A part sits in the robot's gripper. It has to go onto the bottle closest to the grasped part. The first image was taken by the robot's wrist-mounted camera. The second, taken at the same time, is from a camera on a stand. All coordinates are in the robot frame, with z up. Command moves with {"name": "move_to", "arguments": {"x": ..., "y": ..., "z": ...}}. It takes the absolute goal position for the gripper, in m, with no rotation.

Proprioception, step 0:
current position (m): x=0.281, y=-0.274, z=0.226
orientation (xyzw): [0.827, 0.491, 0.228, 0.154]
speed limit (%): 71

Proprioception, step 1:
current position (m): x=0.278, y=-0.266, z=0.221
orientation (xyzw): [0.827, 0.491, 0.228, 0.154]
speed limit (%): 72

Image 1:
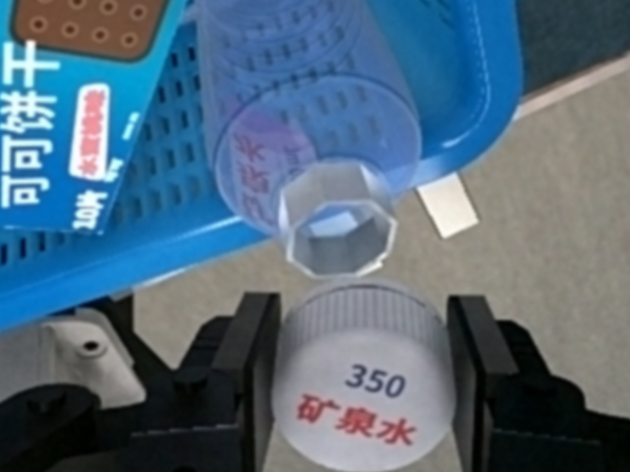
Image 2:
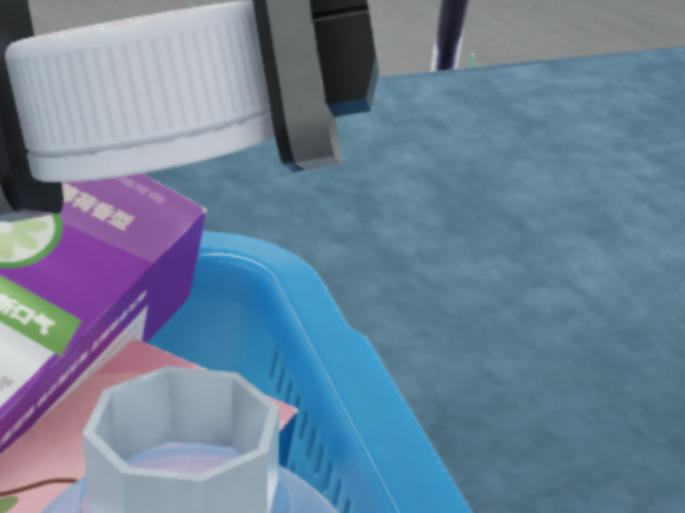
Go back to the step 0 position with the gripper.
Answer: {"name": "move_to", "arguments": {"x": 0.281, "y": -0.274, "z": 0.226}}
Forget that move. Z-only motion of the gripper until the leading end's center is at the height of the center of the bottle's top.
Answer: {"name": "move_to", "arguments": {"x": 0.278, "y": -0.266, "z": 0.184}}
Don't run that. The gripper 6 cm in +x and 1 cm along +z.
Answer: {"name": "move_to", "arguments": {"x": 0.338, "y": -0.266, "z": 0.231}}
